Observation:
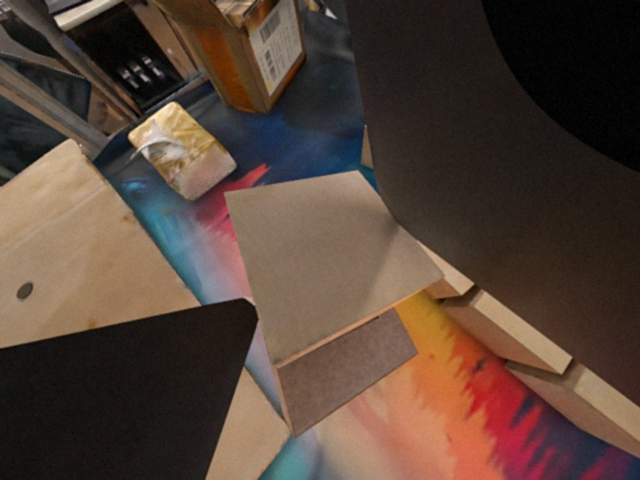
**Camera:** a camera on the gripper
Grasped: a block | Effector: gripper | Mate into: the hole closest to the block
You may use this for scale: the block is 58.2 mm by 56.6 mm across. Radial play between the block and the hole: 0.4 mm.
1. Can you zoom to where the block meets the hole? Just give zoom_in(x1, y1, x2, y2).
zoom_in(180, 130, 470, 420)
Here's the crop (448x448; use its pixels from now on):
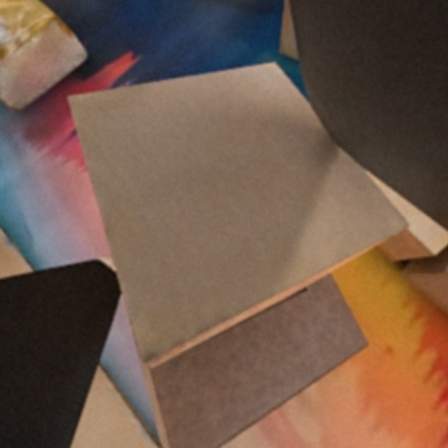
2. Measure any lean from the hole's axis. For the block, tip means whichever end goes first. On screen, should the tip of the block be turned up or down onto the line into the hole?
up
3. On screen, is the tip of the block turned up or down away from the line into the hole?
down
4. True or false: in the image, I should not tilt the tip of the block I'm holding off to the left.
False
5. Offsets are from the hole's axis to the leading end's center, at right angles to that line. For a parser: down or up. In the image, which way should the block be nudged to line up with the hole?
up
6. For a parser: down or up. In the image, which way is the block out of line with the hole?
down
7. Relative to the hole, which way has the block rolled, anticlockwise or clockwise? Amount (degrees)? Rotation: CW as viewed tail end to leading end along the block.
anticlockwise, 1°
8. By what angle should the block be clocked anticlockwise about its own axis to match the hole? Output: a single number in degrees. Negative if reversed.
-1
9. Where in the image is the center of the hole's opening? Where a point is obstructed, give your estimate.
[223, 249]
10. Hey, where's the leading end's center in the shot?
[200, 249]
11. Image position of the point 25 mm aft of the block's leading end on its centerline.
[210, 222]
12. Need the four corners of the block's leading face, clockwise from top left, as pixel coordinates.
[104, 211], [233, 171], [300, 289], [150, 368]
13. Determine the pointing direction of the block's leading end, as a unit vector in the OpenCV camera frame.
[-0.16, 0.56, 0.81]
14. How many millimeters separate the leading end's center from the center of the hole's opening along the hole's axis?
10.1 mm
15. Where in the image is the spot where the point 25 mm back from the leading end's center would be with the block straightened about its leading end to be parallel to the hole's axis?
[219, 228]
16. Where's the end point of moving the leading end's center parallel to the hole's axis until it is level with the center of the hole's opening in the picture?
[195, 256]
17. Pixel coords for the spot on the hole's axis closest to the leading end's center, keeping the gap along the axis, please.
[231, 242]
